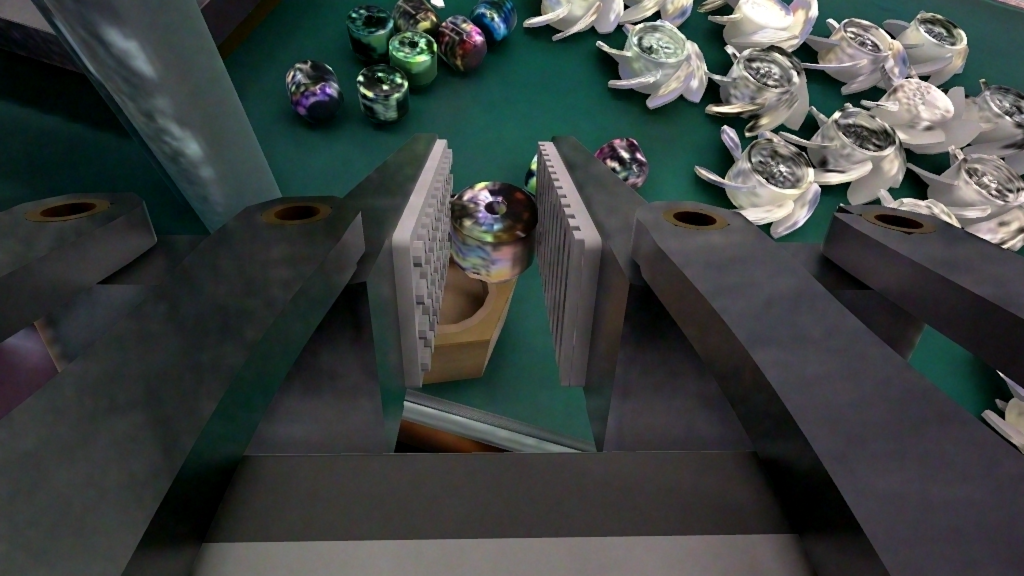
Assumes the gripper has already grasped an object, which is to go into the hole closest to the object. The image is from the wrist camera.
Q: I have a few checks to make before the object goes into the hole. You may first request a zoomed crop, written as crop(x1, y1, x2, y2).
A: crop(350, 180, 650, 480)
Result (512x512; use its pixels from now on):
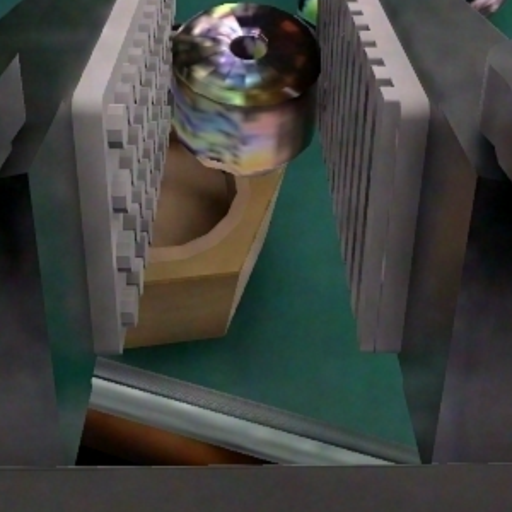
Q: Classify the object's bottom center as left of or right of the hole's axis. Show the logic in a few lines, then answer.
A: Bottom at [243, 141], hole at [158, 174]
Gap along the axis ≈ 20.3 mm
Pushed straight in, it lands at [231, 208]
Its miss has a component of 75.3 px right
Scale that way ≈ 6.41 px/mm
Offset = 75.3 / 6.41 = 11.7 mm
Answer: right
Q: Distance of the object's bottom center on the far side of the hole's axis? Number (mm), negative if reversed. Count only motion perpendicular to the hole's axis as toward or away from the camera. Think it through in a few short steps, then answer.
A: Bottom at [243, 141], hole at [158, 174]
Gap along the axis ≈ 20.3 mm
Pushed straight in, it lands at [231, 208]
Its miss has a component of 26.2 px towards the camera
Scale that way ≈ 5.66 px/mm
Offset = 26.2 / 5.66 = 4.6 mm
Answer: -4.6
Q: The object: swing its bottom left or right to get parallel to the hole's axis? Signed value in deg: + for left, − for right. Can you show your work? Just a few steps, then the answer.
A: Bottom at [243, 141]
10 mm back along its center line: [246, 87]
If it were straight, that would be at [251, 101]
The difference has a component of 5.9 px left
At about 7.98 px/mm, that's 5.9 / 7.98 = 0.7 mm
Its upper end leans asin(0.7 / 10) = 4° that way, so its bottom points right
Answer: 4
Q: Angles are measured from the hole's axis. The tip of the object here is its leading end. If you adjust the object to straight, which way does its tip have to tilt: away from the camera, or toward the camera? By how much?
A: Away from the camera, 12 degrees
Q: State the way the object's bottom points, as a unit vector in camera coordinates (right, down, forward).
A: [-0.06, 0.65, 0.76]
